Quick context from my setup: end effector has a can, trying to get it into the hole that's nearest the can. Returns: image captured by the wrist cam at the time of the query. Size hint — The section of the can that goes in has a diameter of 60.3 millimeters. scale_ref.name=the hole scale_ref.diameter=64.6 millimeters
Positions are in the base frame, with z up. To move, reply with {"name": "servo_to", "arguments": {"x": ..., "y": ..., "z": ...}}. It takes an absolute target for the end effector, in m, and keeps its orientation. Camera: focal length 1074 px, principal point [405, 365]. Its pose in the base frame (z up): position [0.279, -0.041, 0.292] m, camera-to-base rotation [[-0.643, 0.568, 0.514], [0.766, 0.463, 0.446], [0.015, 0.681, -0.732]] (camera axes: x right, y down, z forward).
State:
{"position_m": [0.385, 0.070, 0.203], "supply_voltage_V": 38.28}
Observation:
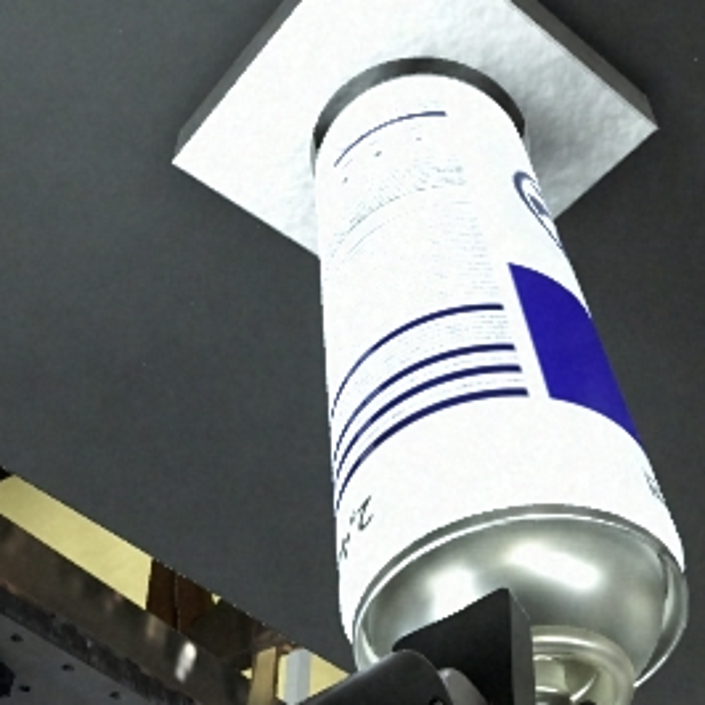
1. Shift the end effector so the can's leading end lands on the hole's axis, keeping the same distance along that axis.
{"name": "servo_to", "arguments": {"x": 0.385, "y": 0.070, "z": 0.203}}
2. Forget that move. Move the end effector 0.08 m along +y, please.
{"name": "servo_to", "arguments": {"x": 0.385, "y": 0.150, "z": 0.203}}
